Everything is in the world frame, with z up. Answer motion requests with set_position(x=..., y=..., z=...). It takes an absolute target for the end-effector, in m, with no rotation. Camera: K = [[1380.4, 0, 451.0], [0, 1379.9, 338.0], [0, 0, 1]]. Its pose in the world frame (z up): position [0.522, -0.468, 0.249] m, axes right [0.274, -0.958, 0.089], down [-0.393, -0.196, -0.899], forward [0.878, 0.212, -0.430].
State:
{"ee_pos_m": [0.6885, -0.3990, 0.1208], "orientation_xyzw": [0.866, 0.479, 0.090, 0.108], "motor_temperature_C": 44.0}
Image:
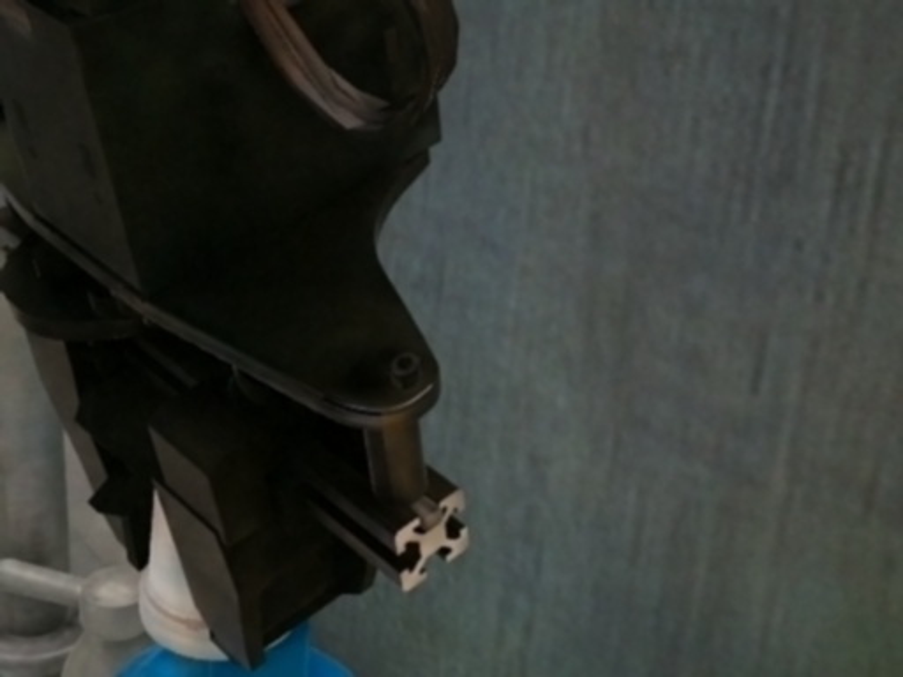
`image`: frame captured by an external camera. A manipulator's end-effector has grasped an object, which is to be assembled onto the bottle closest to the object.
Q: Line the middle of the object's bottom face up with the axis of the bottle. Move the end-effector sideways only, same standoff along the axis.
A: set_position(x=0.6899, y=-0.4048, z=0.1208)
